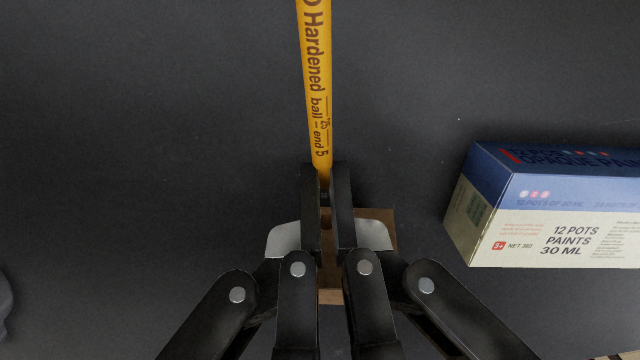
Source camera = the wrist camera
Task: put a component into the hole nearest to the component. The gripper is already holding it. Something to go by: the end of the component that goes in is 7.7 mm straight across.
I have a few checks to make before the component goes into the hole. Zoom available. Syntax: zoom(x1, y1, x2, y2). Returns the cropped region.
zoom(260, 130, 380, 250)
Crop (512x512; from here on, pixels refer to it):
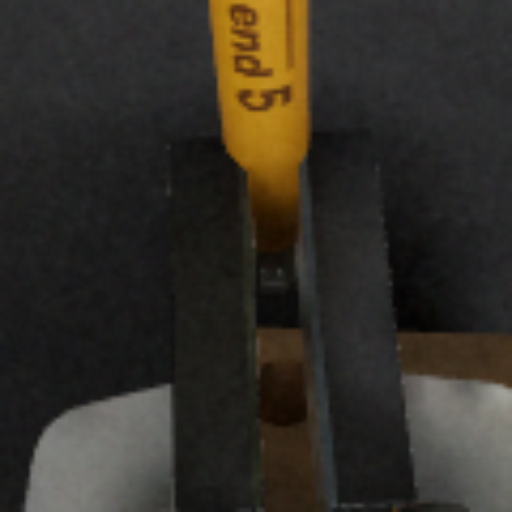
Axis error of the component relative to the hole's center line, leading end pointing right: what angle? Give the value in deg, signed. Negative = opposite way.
3
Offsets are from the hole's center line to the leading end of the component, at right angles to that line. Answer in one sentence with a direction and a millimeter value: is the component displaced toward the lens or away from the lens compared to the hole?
It is displaced 2.0 mm toward the lens.
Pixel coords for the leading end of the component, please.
(274, 276)
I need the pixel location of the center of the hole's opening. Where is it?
(283, 392)
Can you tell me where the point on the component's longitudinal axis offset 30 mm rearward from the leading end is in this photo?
(263, 106)
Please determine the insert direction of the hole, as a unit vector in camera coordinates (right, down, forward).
[-0.01, 0.54, 0.84]
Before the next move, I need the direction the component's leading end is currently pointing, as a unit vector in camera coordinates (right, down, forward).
[0.04, 0.54, 0.84]
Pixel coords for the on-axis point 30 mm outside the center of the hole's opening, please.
(292, 274)
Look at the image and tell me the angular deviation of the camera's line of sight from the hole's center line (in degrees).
25°
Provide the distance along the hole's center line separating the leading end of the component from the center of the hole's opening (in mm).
32.5 mm
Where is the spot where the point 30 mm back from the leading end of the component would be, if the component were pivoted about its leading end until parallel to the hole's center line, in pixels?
(283, 103)
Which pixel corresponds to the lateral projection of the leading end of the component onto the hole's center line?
(293, 262)
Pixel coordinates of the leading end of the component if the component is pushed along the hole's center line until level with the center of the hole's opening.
(267, 405)
